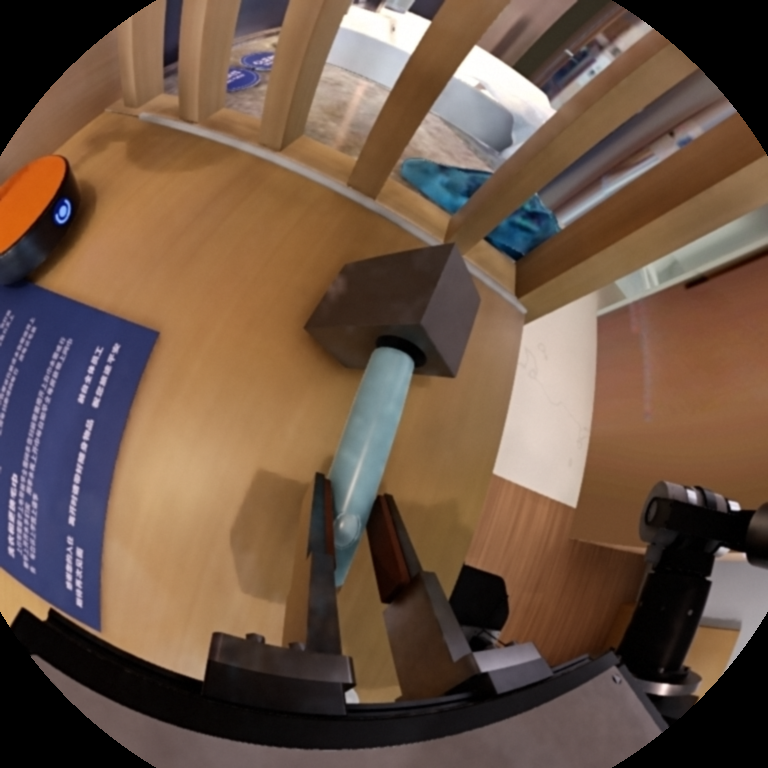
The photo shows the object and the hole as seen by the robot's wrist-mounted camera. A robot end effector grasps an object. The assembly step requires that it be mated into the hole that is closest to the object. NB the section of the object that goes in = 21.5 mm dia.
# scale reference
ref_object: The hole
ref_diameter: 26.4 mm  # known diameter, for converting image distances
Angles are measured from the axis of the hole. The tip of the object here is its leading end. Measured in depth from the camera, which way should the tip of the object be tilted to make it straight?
Away from the camera
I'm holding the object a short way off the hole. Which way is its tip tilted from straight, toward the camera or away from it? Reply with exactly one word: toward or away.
toward
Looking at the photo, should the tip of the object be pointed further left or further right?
It should be pointed further right.
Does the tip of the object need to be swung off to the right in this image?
Yes.
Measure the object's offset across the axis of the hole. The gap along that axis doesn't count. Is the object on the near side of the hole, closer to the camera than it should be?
Yes
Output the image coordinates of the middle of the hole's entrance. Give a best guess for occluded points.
[400, 352]
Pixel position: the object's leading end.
[394, 354]
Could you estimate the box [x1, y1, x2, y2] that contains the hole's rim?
[375, 335, 426, 367]
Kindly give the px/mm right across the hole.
2.1
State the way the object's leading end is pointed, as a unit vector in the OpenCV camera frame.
[0.30, -0.92, 0.24]
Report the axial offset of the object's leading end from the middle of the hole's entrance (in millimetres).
5.0 mm
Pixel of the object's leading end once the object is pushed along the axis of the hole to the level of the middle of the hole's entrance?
[398, 345]
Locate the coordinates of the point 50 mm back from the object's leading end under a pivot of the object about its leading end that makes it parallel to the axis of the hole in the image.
[348, 455]
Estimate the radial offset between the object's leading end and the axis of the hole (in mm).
5.5 mm
